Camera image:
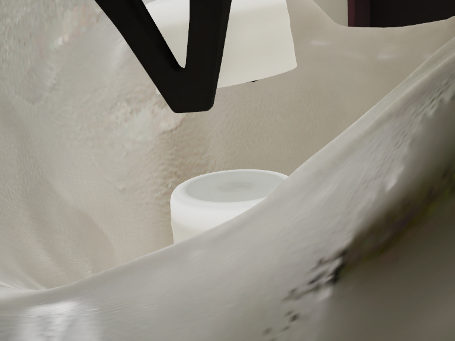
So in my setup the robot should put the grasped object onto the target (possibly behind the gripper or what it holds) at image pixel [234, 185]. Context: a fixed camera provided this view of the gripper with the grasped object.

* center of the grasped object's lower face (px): (226, 78)
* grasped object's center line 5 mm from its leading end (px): (223, 65)
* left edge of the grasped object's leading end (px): (156, 91)
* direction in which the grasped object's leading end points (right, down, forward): [0.19, 0.95, 0.25]
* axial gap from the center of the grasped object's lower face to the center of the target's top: 42.3 mm
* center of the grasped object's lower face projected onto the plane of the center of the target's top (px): (234, 184)
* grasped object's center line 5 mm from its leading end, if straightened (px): (225, 65)
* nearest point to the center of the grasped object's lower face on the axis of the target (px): (226, 78)
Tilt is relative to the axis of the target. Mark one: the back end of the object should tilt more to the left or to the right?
right
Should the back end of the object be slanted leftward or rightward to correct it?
It should be slanted rightward.
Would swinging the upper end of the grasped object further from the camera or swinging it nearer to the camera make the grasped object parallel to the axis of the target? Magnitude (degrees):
2 degrees nearer
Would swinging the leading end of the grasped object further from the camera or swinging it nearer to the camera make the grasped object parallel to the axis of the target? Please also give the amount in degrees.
2 degrees further
